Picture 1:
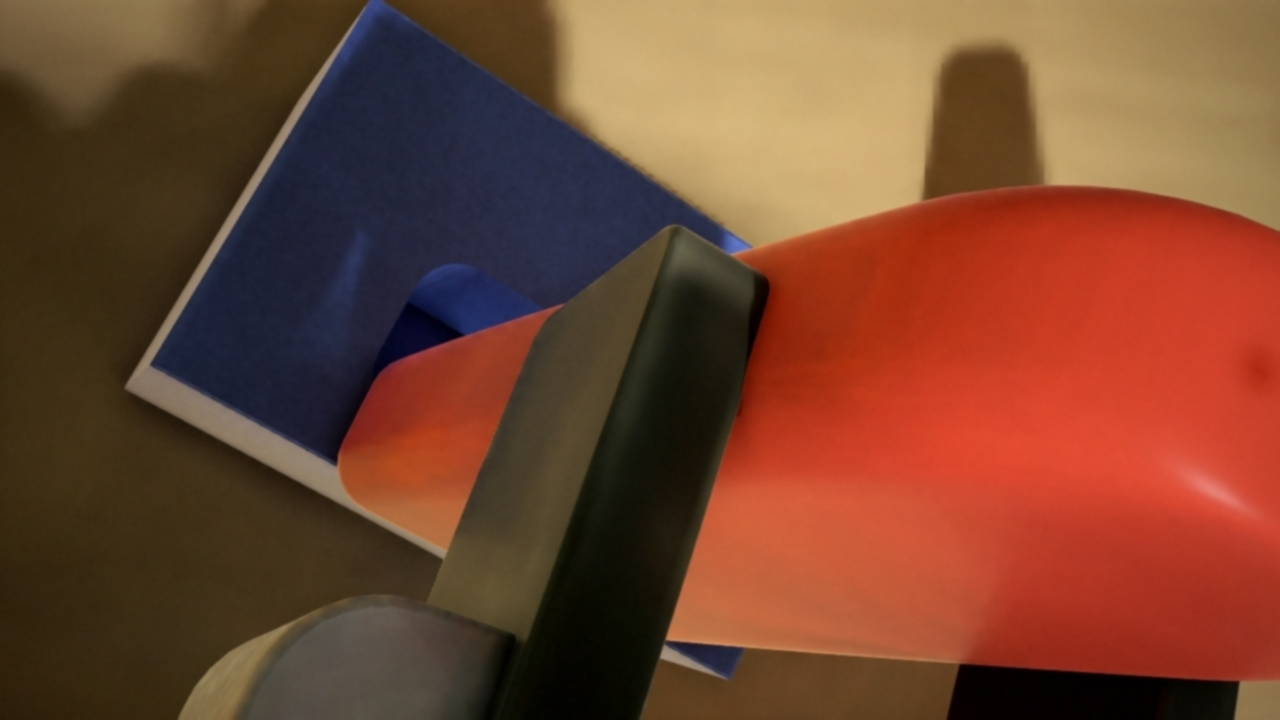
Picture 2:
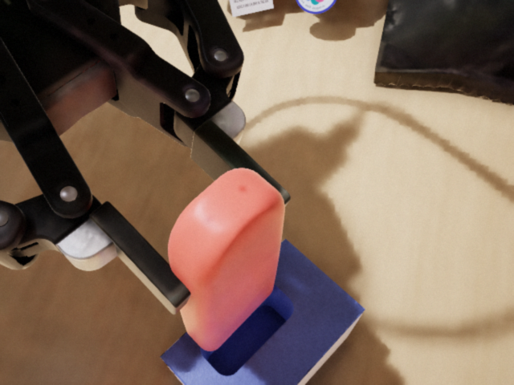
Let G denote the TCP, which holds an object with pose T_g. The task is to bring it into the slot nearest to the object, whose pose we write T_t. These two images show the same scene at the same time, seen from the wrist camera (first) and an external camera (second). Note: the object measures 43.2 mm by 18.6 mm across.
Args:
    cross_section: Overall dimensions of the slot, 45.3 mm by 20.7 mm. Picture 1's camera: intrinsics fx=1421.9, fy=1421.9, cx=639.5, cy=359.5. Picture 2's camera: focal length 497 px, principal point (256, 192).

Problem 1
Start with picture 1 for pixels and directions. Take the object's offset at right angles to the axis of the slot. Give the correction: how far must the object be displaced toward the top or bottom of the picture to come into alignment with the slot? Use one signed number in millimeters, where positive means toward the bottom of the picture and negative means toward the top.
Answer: -10 mm

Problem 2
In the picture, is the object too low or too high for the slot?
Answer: It's too low in the picture.

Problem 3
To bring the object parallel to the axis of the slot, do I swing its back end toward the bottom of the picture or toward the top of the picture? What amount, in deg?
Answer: 3.3 degrees down

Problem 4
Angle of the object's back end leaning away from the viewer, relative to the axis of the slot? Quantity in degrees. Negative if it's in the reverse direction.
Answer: 2.9

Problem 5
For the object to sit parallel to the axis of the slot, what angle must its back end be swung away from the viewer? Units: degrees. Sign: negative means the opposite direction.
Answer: -2.9

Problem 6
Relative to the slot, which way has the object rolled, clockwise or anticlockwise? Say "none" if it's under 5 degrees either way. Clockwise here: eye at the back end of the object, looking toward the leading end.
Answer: none

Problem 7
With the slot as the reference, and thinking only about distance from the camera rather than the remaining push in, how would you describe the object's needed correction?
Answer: Further from the camera
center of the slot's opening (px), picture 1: (559, 415)
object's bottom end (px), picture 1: (520, 499)
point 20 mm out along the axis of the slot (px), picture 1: (621, 410)
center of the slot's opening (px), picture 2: (247, 326)
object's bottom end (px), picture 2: (230, 305)
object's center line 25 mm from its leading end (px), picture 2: (230, 291)
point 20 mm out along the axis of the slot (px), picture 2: (247, 314)
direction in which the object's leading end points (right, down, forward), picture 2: [-0.04, 0.44, 0.90]
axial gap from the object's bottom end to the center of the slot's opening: 3 mm
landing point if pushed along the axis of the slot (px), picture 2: (230, 308)
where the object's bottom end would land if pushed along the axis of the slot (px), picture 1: (511, 498)

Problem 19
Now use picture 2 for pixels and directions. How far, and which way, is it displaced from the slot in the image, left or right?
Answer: 7 mm left

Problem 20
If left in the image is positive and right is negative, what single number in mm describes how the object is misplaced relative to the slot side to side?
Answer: +7 mm

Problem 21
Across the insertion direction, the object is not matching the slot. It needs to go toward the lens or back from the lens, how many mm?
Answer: Toward the lens, 9 mm.
